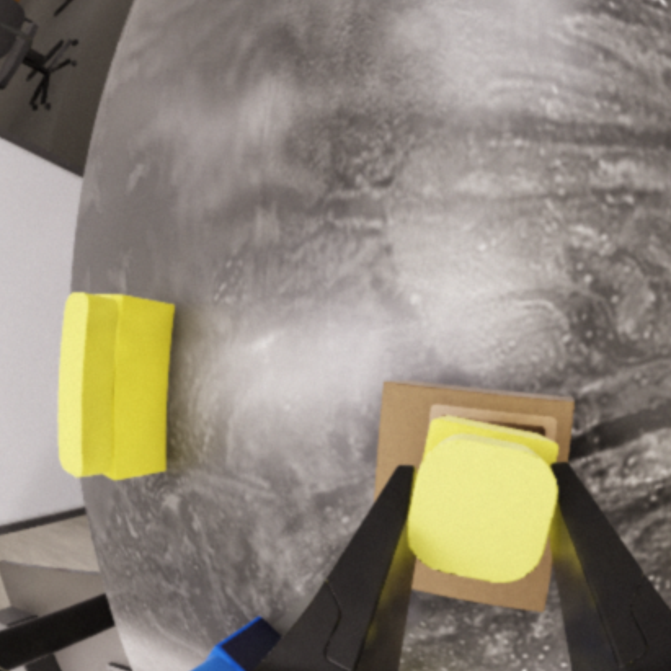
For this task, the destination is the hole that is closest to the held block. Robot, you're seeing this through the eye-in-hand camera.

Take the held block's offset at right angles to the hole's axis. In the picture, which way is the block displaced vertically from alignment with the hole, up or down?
Up
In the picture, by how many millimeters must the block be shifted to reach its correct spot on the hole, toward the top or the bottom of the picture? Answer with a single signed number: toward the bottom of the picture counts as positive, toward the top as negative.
+1.9 mm
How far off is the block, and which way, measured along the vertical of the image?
1.9 mm toward the top
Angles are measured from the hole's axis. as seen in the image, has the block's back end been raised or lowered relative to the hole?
it's been raised.
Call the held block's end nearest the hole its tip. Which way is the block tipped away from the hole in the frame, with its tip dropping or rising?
dropping
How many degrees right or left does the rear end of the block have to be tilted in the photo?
10° left.
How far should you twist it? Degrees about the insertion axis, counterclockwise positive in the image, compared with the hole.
+6
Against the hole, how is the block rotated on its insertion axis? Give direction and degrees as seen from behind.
Clockwise 6°
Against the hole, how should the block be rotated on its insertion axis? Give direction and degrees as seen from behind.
Anticlockwise 6°
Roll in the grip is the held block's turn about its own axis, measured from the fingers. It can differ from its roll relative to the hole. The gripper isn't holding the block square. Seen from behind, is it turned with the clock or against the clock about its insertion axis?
It's turned with the clock.
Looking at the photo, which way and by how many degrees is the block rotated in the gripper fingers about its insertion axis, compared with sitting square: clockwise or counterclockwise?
clockwise, 13°
